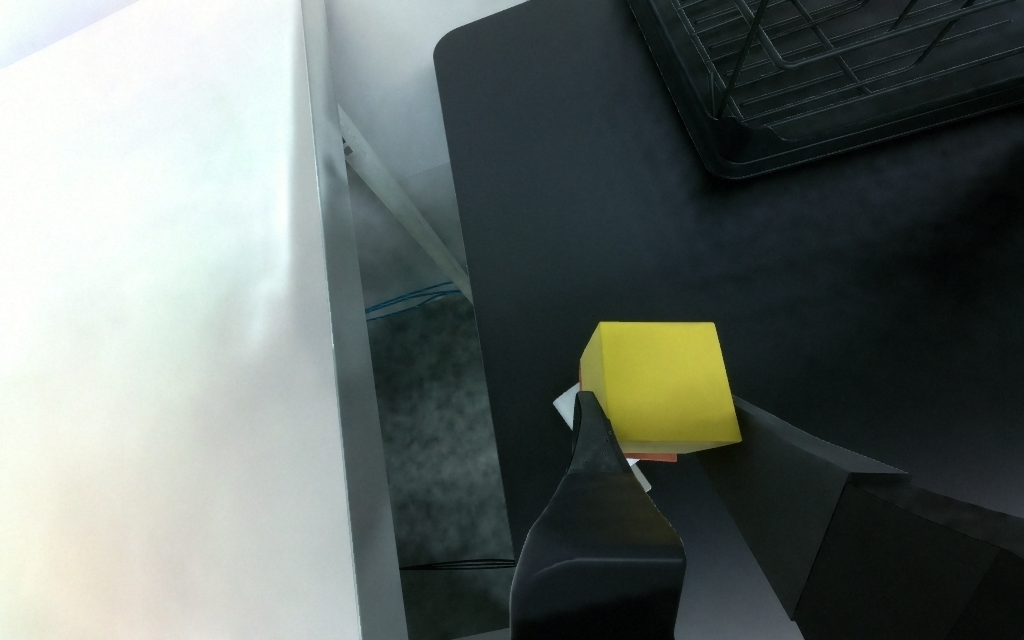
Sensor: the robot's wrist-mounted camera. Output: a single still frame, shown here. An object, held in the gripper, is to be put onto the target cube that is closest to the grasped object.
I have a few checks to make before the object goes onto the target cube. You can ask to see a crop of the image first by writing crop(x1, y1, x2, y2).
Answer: crop(530, 280, 750, 500)
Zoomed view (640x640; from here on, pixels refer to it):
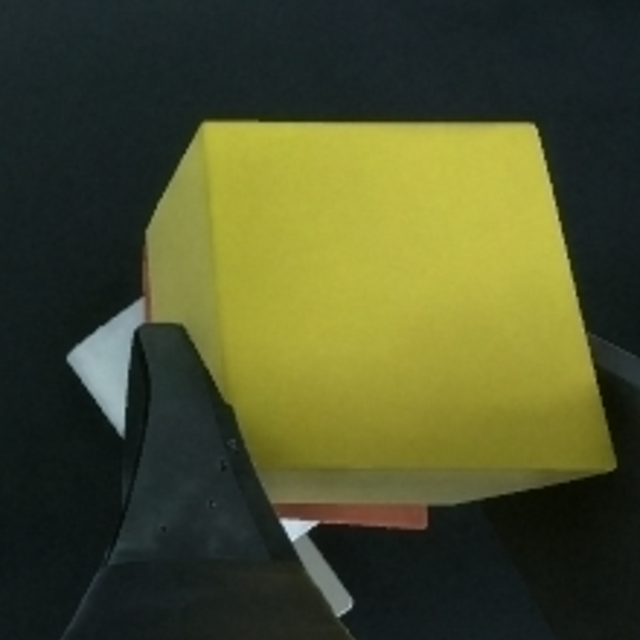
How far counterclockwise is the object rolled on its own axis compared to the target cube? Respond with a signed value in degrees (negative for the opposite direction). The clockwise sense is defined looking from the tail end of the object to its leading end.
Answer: 4
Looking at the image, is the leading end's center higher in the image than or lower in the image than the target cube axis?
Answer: Higher
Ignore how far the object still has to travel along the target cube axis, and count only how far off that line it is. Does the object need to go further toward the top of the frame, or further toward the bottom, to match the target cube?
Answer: Further toward the bottom
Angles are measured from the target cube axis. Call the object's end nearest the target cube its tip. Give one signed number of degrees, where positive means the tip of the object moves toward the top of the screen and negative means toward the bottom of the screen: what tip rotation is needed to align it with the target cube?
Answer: 7
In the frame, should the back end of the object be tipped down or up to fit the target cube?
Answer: down
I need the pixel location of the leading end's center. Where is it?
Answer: (291, 359)
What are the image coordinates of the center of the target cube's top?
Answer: (278, 376)
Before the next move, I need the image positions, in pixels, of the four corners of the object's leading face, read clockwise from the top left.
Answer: (144, 228), (405, 229), (455, 505), (164, 502)
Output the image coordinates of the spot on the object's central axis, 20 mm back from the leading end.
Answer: (343, 319)
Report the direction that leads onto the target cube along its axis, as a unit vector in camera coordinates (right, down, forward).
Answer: [0.21, 0.30, 0.93]
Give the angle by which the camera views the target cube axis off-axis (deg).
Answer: 6
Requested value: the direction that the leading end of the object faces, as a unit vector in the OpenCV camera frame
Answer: [0.02, 0.42, 0.91]
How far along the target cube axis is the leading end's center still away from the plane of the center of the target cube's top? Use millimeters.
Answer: Hard to tell from nearly end-on: about 0 to 9 mm. A look from the side would help.
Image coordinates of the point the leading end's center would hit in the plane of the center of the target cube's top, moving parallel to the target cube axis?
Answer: (287, 362)
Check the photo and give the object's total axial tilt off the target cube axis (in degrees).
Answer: 13
